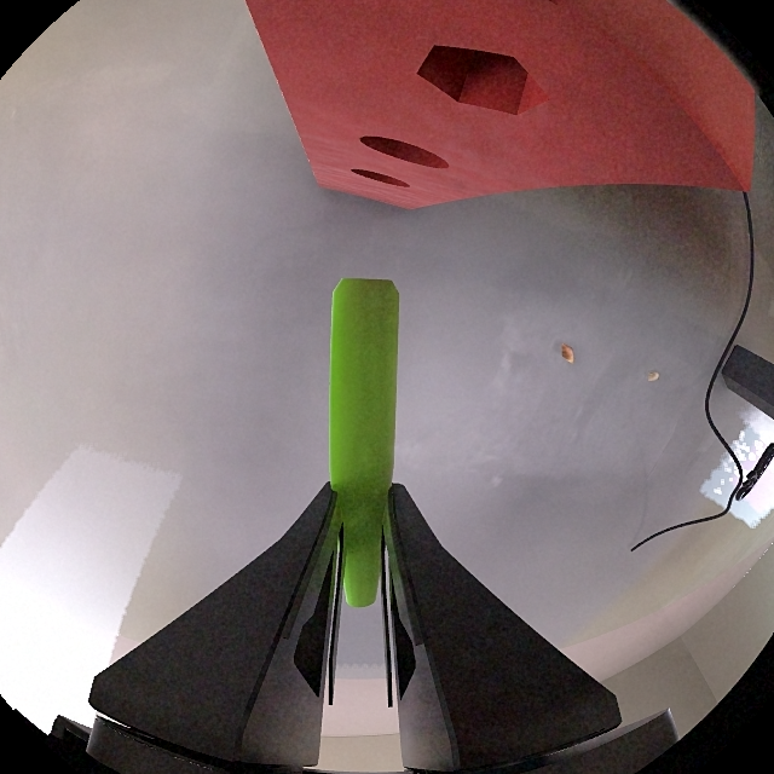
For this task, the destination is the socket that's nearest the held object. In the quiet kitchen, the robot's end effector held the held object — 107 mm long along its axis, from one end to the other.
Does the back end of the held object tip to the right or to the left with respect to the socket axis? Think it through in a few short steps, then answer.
Leading end at (367, 279)
50 mm back along its center line: (362, 470)
If it were straight, that would be at (325, 452)
The difference has a component of 38.9 px to the right
At about 3.56 px/mm, that's 38.9 / 3.56 = 10.9 mm
Its back end leans asin(10.9 / 50) = 13° that way, so its leading end points to the left
Final answer: right
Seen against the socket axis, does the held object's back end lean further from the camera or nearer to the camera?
nearer
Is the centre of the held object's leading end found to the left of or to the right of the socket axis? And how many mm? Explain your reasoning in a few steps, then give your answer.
Leading end at (367, 279), socket at (405, 152)
Gap along the axis ≈ 30.6 mm
Pushed straight in, it lands at (402, 155)
Its miss has a component of 1.6 px to the left
Scale that way ≈ 4.54 px/mm
Offset = 1.6 / 4.54 = 0.4 mm
Final answer: left, 0.4 mm
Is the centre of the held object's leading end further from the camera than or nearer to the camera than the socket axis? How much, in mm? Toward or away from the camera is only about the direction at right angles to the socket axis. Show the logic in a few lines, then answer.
Leading end at (367, 279), socket at (405, 152)
Gap along the axis ≈ 30.6 mm
Pushed straight in, it lands at (402, 155)
Its miss has a component of 3.7 px further from the camera
Scale that way ≈ 1.09 px/mm
Offset = 3.7 / 1.09 = 3.4 mm
Final answer: further, 3.4 mm
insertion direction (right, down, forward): [0.27, -0.88, -0.40]
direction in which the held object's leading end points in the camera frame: [0.04, -0.96, -0.29]
